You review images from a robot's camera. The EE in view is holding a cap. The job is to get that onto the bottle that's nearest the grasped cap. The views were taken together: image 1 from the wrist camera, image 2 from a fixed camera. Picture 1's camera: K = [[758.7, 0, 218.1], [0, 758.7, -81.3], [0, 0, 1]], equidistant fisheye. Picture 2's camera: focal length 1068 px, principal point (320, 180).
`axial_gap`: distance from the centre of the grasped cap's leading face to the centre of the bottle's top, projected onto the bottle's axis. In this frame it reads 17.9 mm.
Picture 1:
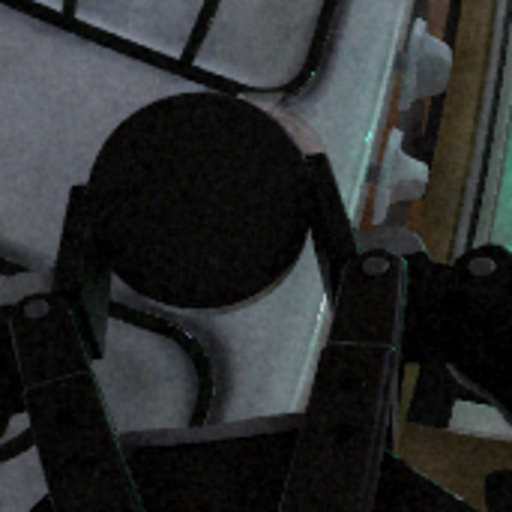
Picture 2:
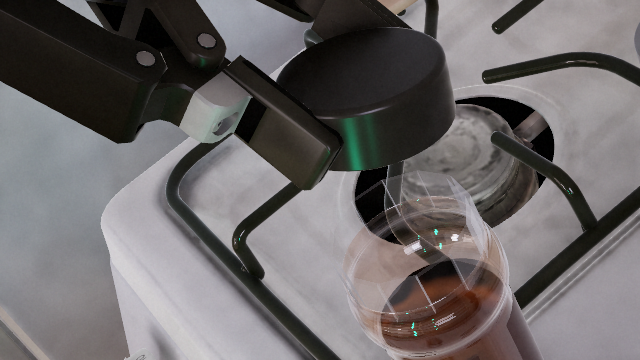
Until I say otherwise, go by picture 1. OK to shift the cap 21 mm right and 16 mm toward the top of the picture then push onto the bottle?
Not yet. Swing the cap's tail end 13° right and 3° toward the bottom of the picture, pivoting on its leading end. Then make that move, and guide it straight on.

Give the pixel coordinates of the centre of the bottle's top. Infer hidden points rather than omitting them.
(269, 166)

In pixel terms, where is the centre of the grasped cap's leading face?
(203, 213)

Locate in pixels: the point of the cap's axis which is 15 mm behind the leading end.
(199, 199)

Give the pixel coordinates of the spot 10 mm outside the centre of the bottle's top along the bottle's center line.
(278, 158)

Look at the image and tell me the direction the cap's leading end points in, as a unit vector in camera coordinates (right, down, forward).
[0.04, 0.56, 0.83]

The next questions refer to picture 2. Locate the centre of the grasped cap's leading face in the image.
(371, 123)

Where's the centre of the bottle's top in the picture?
(397, 226)

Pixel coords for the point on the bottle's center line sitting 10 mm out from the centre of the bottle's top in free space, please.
(385, 202)

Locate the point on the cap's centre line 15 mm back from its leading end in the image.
(360, 78)

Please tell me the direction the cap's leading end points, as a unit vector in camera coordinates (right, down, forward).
[0.22, 0.81, 0.54]

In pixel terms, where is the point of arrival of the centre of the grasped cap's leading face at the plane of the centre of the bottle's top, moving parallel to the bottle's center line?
(393, 165)

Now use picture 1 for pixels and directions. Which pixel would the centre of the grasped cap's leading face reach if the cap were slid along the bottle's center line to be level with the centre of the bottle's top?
(192, 223)
